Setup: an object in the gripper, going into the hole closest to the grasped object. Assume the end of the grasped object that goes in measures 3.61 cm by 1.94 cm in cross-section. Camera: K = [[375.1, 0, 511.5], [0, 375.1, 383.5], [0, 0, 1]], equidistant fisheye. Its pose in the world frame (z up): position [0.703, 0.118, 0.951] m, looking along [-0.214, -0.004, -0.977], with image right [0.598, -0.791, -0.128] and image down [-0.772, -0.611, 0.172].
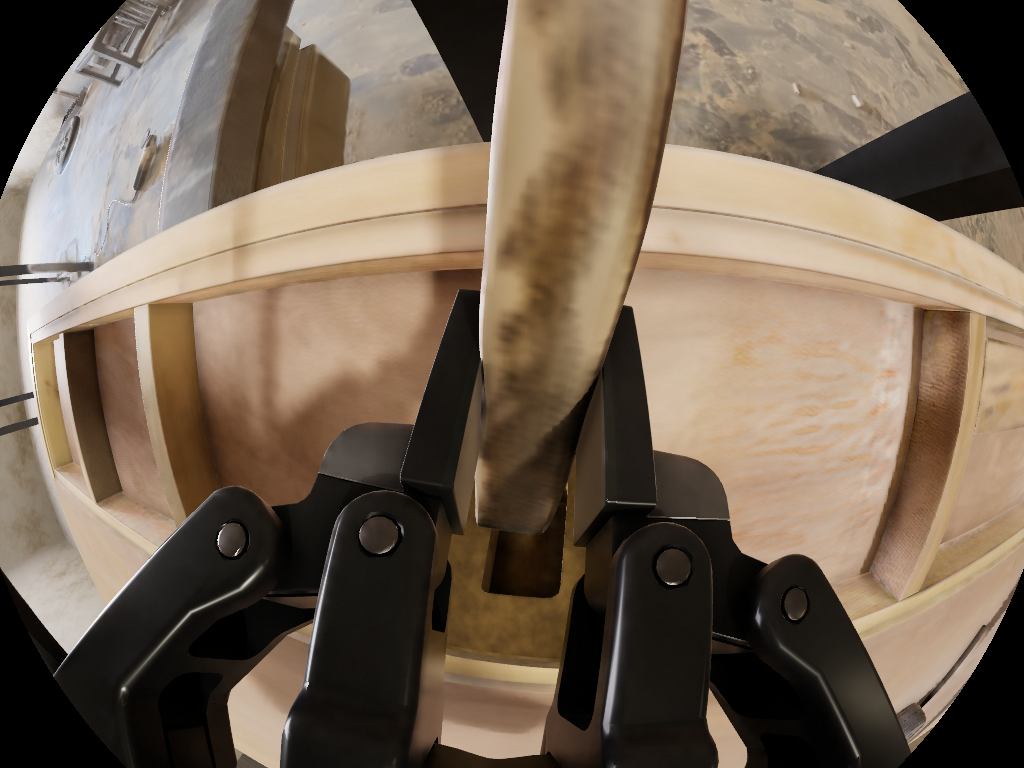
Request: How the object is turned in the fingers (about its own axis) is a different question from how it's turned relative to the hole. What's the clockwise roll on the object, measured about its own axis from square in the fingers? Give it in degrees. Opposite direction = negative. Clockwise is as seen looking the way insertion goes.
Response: 3

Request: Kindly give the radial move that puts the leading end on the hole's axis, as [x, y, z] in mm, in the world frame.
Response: [-3.4, -5.8, 10.3]

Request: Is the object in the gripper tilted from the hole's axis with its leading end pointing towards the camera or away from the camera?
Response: away

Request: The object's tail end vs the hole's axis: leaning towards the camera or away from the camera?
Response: towards

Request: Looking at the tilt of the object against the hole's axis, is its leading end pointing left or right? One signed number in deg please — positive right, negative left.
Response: -9

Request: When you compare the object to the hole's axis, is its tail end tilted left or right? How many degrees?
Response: 9° right

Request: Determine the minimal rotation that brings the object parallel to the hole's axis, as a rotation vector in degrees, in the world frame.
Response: [-4, -3, 8]

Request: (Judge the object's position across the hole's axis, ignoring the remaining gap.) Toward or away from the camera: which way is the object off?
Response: Away from the camera

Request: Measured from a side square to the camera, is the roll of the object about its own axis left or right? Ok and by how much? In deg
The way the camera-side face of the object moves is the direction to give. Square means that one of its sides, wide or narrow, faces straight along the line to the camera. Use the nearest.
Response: 2° right
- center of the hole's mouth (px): [527, 533]
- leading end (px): [520, 475]
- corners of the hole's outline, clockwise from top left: [500, 477], [568, 481], [560, 599], [479, 591]
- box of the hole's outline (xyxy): [479, 477, 568, 599]
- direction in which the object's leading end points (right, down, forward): [-0.09, 0.74, 0.67]

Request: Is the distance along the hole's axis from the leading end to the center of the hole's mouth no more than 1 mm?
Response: no
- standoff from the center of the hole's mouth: 12.4 mm
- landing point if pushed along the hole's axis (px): [522, 498]
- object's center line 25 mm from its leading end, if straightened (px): [513, 412]
